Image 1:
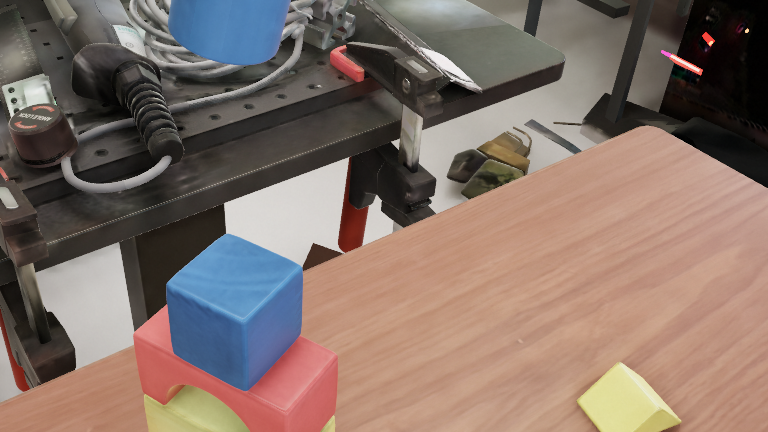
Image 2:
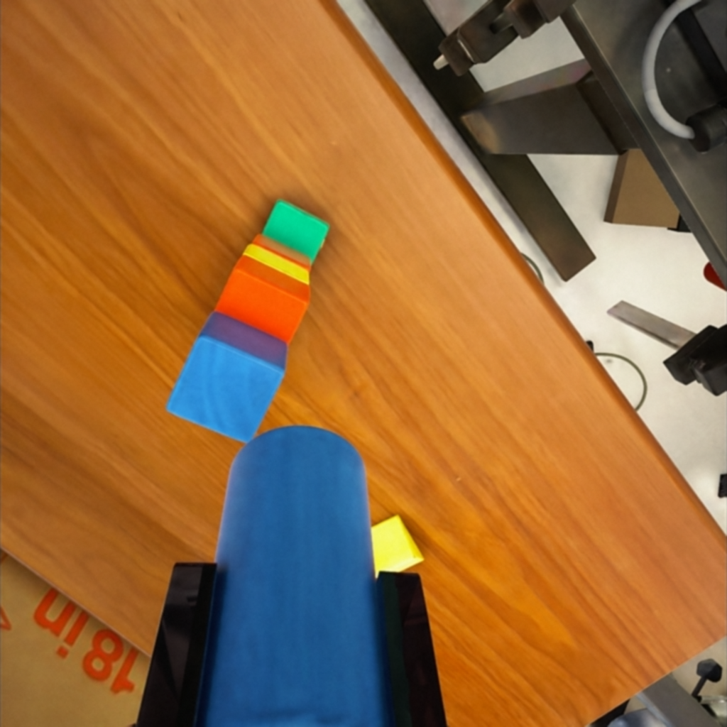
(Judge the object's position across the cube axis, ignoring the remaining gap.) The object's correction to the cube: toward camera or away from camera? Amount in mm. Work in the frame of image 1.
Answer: Toward camera, 25.2 mm.
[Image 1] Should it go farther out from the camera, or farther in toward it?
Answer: Farther in toward the camera, 25.2 mm.
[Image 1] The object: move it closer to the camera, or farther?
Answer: Closer
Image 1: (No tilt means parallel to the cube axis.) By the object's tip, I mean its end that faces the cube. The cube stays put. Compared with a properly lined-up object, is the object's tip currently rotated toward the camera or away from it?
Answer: The tip is rotated 3° away from the camera.
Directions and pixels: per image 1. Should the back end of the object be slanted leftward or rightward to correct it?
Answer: It should be slanted leftward.
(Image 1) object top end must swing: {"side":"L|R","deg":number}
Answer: {"side":"L","deg":12}
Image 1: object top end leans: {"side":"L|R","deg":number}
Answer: {"side":"R","deg":12}
